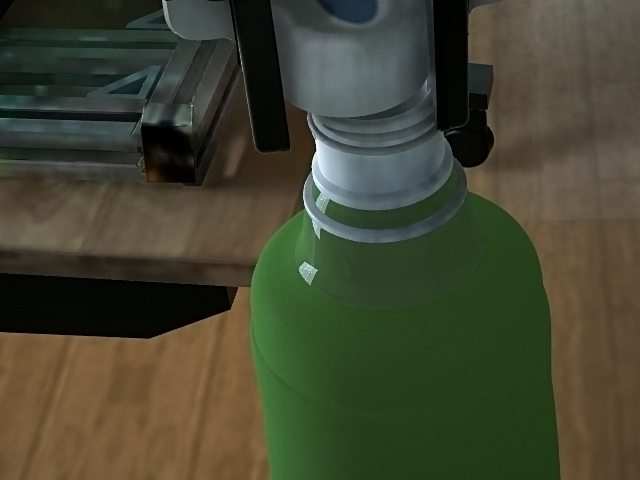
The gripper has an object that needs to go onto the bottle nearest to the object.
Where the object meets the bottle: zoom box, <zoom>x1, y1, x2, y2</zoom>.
<zoom>180, 0, 500, 320</zoom>
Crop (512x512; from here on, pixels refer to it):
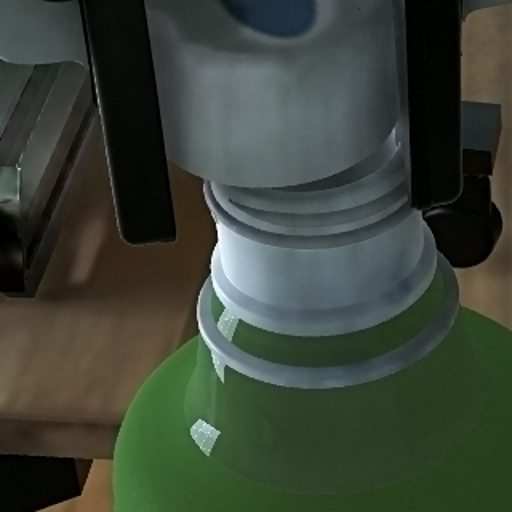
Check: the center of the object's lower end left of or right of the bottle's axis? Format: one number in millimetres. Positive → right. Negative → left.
-4
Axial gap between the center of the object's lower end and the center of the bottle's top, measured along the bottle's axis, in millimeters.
6 mm
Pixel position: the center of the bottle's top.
[310, 138]
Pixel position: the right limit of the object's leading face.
[399, 99]
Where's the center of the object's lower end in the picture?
[275, 112]
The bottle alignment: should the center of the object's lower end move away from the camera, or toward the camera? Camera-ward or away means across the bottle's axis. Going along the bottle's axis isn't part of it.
away
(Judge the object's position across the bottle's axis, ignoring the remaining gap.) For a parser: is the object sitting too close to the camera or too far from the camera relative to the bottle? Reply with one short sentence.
It is too close to the camera.
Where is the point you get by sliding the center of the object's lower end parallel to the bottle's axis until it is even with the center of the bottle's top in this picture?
[279, 151]
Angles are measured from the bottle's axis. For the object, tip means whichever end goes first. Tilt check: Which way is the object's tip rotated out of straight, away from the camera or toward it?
The tip is rotated 3° away from the camera.
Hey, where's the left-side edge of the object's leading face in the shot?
[152, 125]
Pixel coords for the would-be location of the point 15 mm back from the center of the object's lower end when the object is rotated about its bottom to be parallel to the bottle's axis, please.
[264, 3]
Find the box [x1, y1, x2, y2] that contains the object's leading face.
[152, 41, 399, 188]
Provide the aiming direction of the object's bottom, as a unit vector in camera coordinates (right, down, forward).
[0.10, 0.74, 0.67]
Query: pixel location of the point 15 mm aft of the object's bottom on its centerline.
[264, 7]
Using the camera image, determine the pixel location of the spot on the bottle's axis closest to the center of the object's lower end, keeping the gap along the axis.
[306, 98]
